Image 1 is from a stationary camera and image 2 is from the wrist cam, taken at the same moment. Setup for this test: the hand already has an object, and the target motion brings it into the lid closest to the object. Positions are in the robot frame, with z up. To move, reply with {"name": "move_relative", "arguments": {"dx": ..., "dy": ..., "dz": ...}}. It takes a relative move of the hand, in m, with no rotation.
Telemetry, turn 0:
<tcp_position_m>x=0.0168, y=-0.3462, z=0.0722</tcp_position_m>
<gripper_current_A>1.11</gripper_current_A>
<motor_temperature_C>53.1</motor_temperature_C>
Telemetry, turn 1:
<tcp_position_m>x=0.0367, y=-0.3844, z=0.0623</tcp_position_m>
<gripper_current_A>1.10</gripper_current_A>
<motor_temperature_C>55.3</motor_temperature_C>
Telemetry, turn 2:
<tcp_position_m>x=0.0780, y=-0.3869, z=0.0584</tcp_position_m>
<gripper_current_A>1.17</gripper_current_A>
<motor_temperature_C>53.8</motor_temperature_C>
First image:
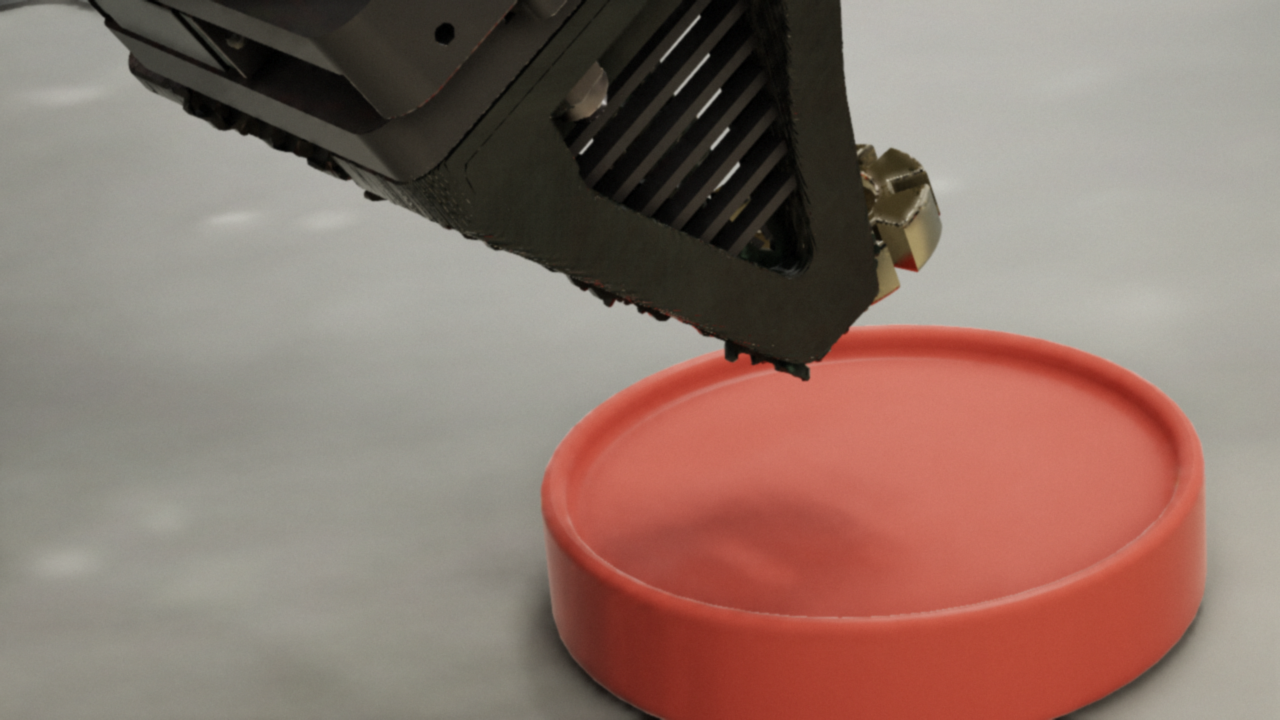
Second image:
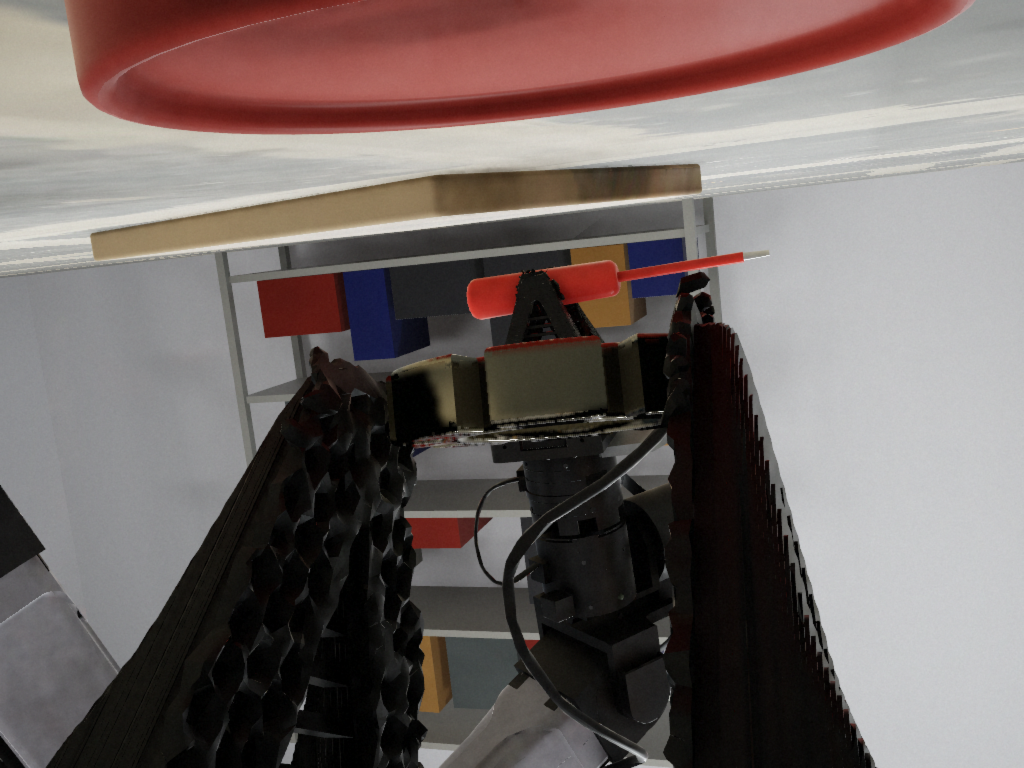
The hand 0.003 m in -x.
{"name": "move_relative", "arguments": {"dx": -0.0030, "dy": 0.0000, "dz": 0.0000}}

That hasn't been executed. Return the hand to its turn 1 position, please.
{"name": "move_relative", "arguments": {"dx": -0.0413, "dy": 0.0025, "dz": 0.0039}}
